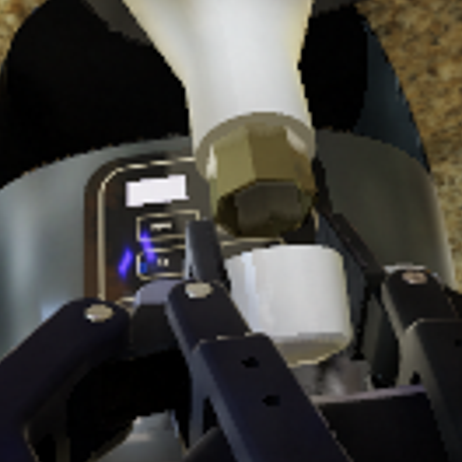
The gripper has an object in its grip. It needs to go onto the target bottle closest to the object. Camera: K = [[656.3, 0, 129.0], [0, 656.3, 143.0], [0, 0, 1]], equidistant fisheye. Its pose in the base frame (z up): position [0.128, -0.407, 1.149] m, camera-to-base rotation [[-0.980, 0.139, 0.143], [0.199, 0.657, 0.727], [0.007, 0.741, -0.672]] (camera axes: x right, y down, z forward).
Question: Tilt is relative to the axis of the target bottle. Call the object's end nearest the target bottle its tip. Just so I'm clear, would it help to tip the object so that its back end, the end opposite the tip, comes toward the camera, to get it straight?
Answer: Yes
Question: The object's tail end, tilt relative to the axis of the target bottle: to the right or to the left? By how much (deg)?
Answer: 2 degrees left
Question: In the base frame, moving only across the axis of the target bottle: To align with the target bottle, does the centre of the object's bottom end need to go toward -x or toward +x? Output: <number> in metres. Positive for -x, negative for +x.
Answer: -0.0008
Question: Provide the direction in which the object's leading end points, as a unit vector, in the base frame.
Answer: [-0.02, -0.20, -0.98]
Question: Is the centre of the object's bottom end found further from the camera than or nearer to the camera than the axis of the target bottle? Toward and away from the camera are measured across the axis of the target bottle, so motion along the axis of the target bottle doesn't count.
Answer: Further
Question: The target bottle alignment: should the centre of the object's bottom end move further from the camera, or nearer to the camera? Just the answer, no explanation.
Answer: Nearer
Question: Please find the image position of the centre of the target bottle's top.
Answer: (265, 210)
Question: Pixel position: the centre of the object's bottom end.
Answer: (277, 270)
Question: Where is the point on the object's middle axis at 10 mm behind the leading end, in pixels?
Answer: (281, 311)
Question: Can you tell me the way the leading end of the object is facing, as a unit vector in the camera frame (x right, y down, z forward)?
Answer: [-0.03, -0.86, 0.51]
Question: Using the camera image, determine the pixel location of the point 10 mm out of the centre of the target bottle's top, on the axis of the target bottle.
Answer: (271, 245)
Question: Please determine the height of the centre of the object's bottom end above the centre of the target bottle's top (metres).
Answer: 0.0123
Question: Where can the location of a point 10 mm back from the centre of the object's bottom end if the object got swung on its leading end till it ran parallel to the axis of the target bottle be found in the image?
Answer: (282, 308)
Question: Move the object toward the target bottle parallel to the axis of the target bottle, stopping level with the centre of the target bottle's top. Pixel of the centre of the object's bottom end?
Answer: (270, 226)
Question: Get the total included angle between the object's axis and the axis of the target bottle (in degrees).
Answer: 11
